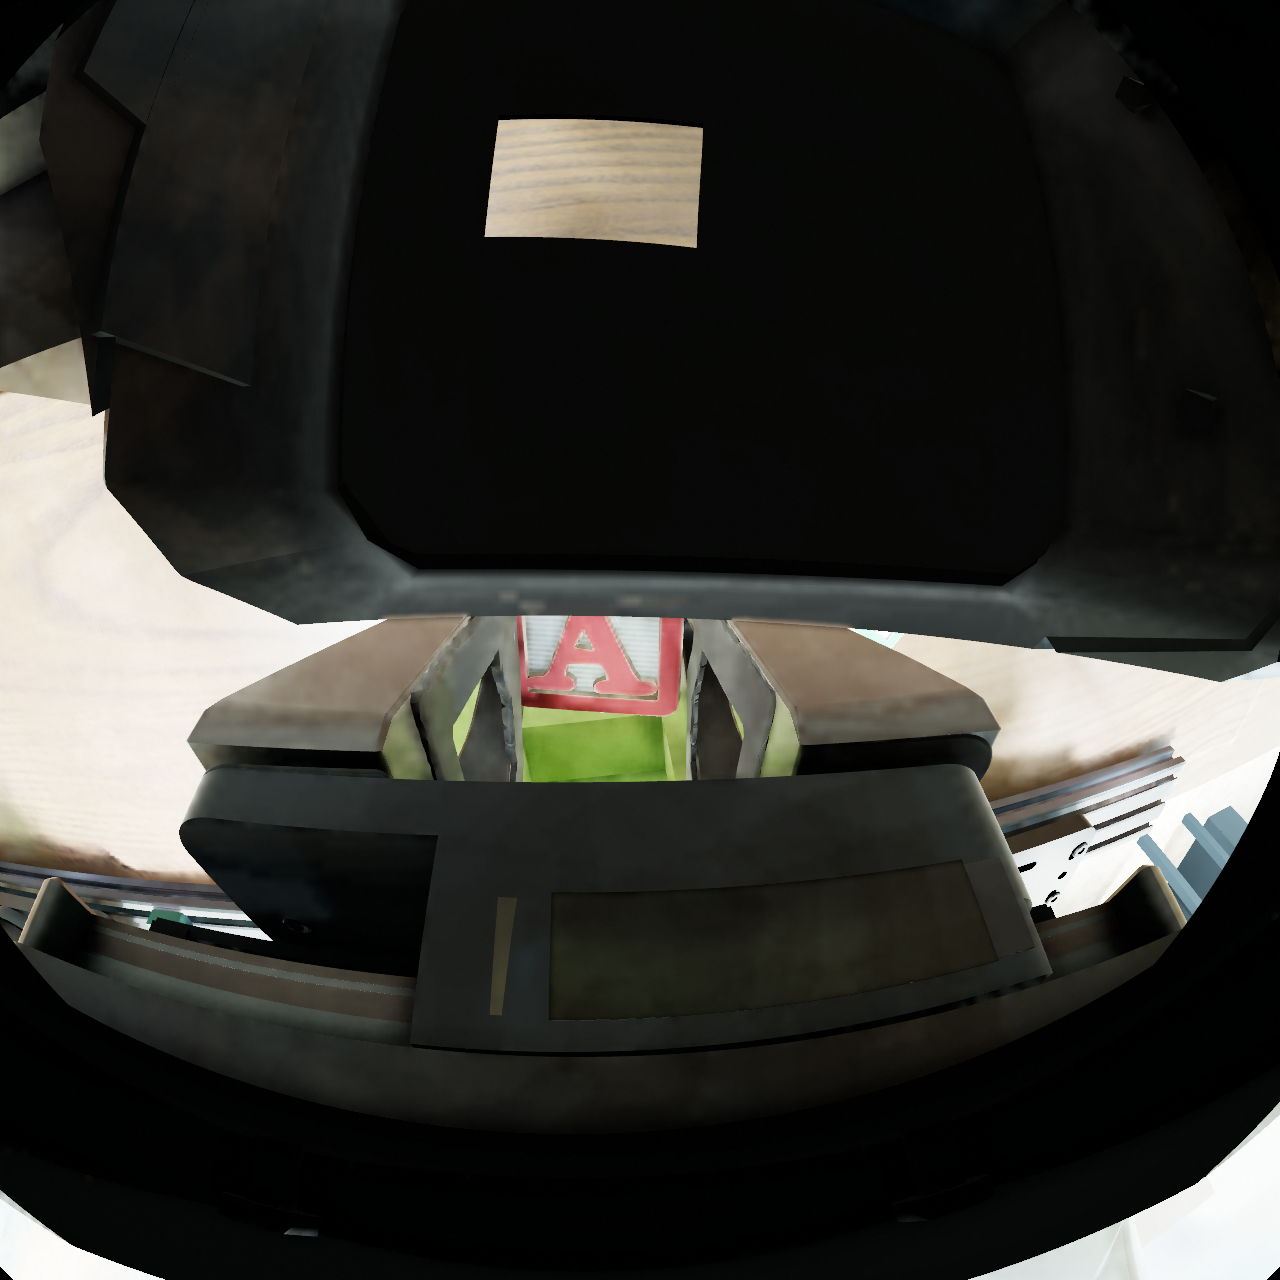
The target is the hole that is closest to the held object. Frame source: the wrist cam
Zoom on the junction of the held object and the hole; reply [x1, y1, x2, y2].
[390, 500, 800, 910]
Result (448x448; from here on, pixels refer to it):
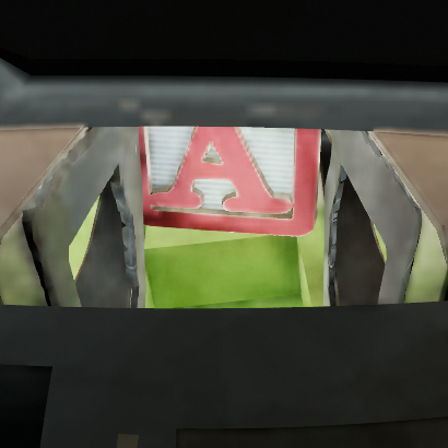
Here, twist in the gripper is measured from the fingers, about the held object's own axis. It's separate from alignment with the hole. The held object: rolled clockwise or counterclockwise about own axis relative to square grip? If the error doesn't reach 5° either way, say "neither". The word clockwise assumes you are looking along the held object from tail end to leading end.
Clockwise
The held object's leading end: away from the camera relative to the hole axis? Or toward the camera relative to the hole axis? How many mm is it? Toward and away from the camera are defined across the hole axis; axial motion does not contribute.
1.4 mm away
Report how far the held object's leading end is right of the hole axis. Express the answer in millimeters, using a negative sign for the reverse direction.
5.6
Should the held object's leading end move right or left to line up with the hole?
Left
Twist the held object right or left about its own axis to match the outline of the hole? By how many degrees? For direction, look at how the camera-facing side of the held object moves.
10.2° right
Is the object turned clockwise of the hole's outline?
Yes.
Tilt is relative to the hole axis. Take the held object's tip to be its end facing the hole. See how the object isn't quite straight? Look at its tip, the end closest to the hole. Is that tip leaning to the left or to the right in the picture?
Left
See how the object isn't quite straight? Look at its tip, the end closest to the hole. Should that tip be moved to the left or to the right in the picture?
Right
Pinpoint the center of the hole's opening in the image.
(220, 293)
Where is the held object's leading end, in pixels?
(235, 183)
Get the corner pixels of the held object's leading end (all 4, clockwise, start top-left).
(174, 139), (318, 147), (312, 238), (135, 226)
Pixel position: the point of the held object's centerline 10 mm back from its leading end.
(234, 133)
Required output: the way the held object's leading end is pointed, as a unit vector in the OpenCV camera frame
[-0.01, 0.87, 0.49]
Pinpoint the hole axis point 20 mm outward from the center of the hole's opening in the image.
(207, 210)
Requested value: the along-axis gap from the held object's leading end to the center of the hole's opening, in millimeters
23.9
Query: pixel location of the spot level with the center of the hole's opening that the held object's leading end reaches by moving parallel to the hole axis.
(248, 285)
